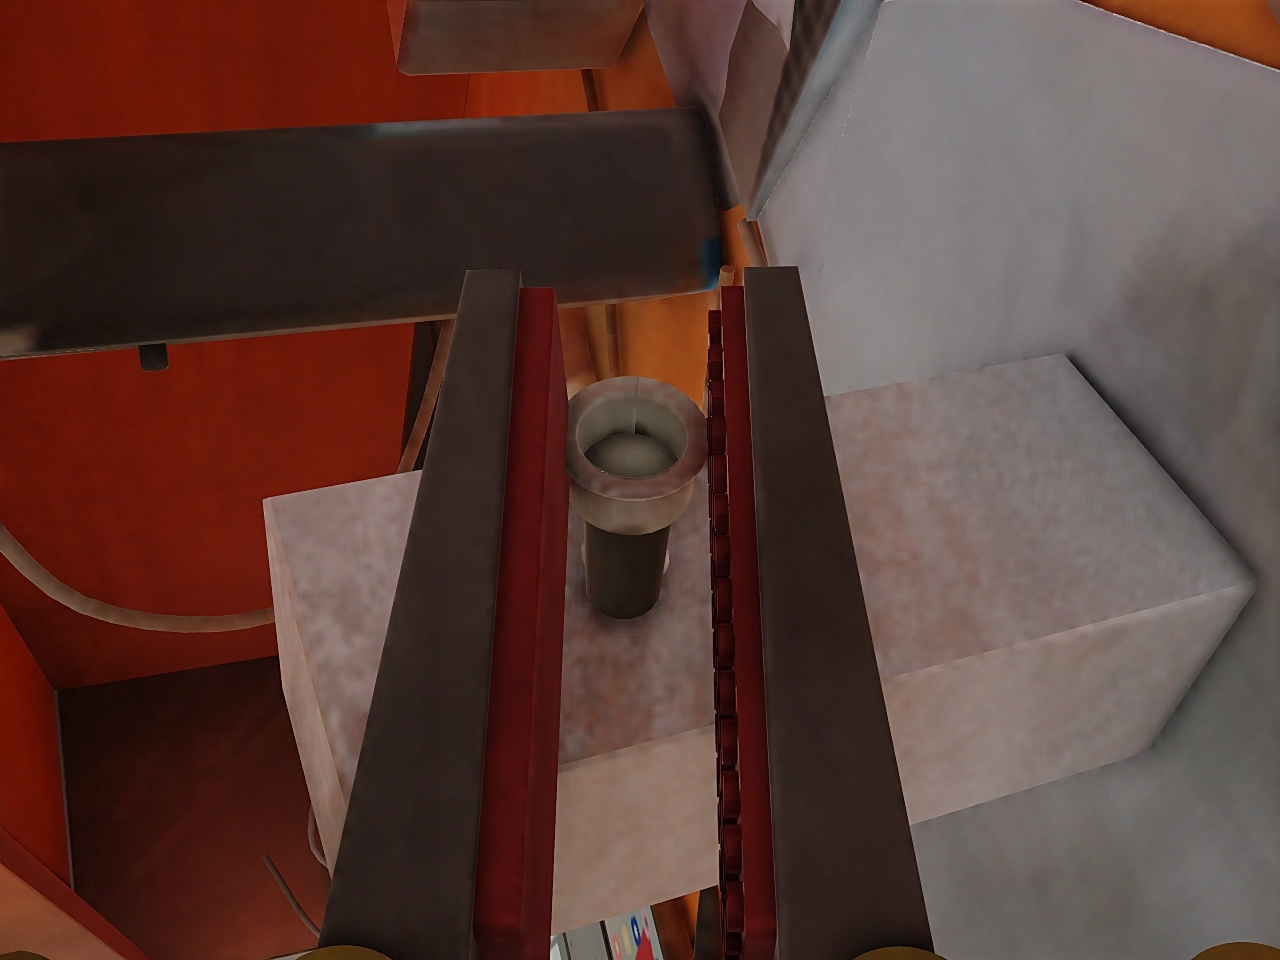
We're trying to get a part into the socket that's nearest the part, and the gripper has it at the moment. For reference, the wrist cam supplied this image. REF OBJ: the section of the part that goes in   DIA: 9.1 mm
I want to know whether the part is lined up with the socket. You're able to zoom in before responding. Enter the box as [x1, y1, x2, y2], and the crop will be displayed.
[420, 390, 820, 790]
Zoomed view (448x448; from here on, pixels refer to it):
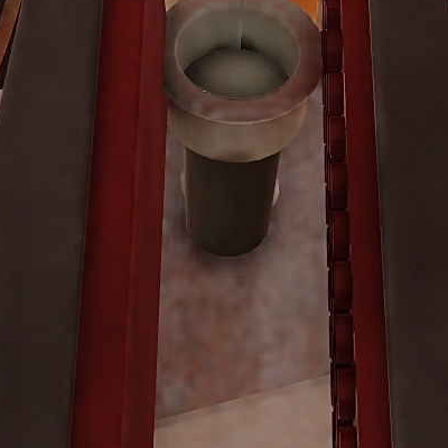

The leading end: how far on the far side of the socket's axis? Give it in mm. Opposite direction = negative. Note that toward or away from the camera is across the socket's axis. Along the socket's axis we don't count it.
-6.8

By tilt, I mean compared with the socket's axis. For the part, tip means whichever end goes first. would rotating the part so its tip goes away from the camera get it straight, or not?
no

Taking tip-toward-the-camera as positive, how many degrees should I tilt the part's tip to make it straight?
7 degrees

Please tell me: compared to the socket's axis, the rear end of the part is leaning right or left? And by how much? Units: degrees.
4 degrees left

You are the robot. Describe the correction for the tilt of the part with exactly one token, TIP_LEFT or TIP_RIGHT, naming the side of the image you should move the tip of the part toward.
TIP_LEFT
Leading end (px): (227, 224)
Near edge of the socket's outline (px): (223, 221)
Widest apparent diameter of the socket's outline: 98 px
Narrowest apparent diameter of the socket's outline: 73 px
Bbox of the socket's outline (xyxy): [180, 147, 278, 221]
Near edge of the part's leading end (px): (221, 260)
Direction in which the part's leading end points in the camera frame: [-0.04, 0.61, 0.79]
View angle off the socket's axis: 42 degrees
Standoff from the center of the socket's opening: 1.6 mm
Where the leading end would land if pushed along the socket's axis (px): (225, 235)
